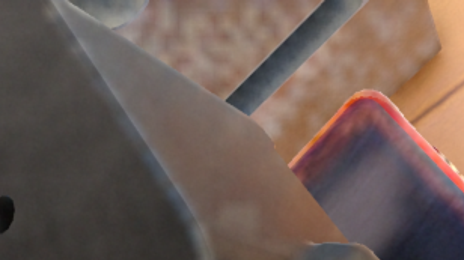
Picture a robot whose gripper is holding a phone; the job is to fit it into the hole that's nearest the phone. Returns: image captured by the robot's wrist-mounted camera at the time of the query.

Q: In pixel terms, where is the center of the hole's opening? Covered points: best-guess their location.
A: x=258, y=88
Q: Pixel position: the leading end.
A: x=287, y=169
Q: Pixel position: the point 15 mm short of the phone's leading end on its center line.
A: x=316, y=202
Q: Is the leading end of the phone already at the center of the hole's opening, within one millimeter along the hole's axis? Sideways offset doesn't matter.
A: No
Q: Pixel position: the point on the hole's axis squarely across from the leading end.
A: x=296, y=136
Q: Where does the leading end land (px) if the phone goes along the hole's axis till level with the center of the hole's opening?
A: x=252, y=125
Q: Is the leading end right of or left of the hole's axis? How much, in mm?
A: Left, 8.6 mm
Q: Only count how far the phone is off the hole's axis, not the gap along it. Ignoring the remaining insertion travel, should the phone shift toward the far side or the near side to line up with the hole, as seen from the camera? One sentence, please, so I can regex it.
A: It should shift toward the near side.
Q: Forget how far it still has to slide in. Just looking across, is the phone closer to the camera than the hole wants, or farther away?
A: farther away
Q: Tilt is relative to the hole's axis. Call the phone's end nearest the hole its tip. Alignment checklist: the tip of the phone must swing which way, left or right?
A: right
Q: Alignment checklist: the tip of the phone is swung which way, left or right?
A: left
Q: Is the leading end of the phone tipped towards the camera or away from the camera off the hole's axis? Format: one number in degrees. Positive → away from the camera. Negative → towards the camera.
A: 3
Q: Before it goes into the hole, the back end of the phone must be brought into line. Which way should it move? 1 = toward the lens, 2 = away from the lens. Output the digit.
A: 2
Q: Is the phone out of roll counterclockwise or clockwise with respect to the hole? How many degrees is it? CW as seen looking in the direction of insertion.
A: Counterclockwise, 1°
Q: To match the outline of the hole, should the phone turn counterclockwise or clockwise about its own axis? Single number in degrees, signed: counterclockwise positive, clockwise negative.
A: -1
